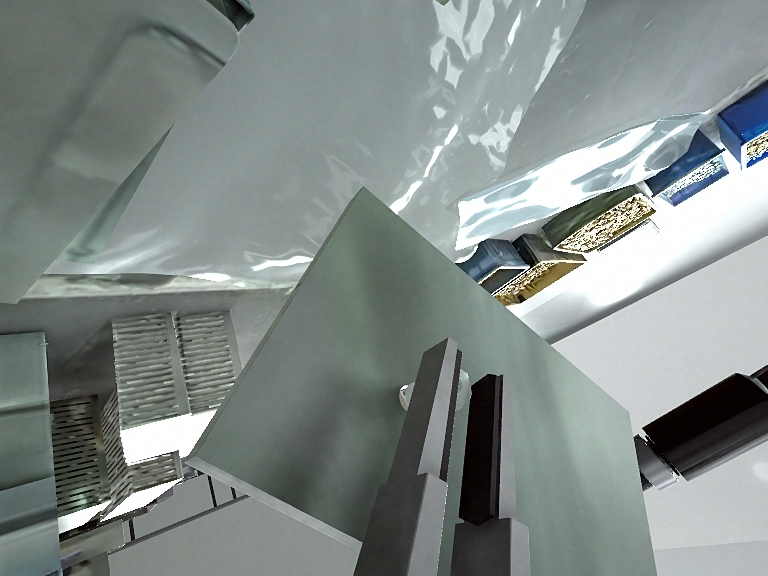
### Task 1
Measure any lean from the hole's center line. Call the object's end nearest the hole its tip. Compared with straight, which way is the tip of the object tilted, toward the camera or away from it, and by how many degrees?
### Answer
Away from the camera, 6.7°
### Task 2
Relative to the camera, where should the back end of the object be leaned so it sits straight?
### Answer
Away from the camera
